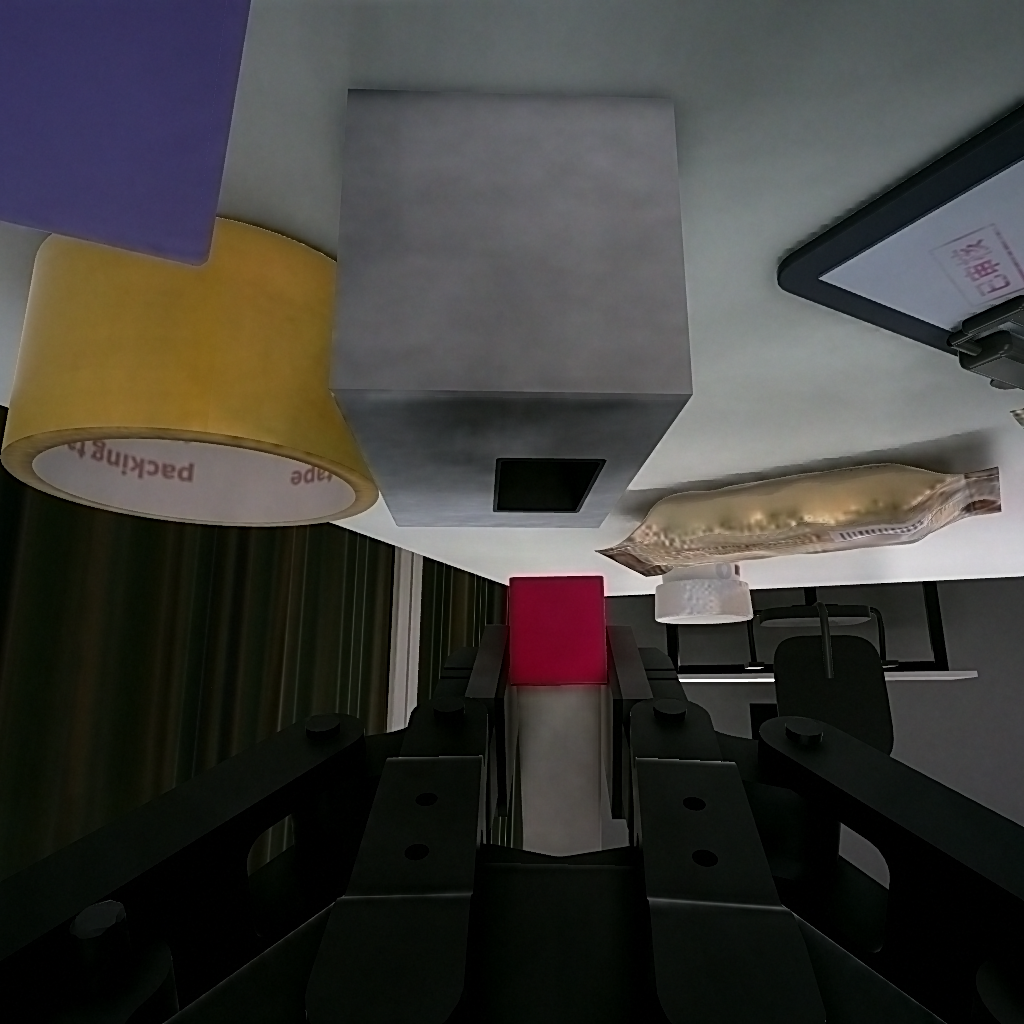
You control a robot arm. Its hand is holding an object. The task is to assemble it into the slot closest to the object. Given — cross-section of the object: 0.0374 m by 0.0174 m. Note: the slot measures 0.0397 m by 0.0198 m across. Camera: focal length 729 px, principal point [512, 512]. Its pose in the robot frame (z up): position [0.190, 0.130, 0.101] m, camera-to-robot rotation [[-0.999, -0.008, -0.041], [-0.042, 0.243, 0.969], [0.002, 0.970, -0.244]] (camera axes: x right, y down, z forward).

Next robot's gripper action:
Turn the object 6° clockwise, as seen from its back end. Shift the object 3 mm left and 6 mm away from the camera. Then slide it straight in.
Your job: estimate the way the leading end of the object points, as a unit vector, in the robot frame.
[0.01, -0.02, -1.00]
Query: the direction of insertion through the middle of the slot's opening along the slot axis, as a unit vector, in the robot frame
[0.00, 0.00, -1.00]
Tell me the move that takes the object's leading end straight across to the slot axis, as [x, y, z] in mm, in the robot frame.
[2.0, 6.3, 0.0]
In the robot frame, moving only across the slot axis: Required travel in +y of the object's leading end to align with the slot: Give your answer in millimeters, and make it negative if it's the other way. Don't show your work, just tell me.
6
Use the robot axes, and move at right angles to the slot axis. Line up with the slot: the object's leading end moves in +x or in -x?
+x
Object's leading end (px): [556, 588]
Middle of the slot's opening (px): [542, 489]
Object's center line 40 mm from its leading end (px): [561, 791]
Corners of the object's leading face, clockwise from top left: [508, 576], [603, 575], [593, 597], [519, 598]
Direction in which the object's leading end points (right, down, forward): [-0.01, -0.97, 0.22]
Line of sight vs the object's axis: 83°
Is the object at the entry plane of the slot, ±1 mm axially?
No
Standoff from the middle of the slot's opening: 23 mm
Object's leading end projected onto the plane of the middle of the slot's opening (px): [554, 481]
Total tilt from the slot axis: 1°
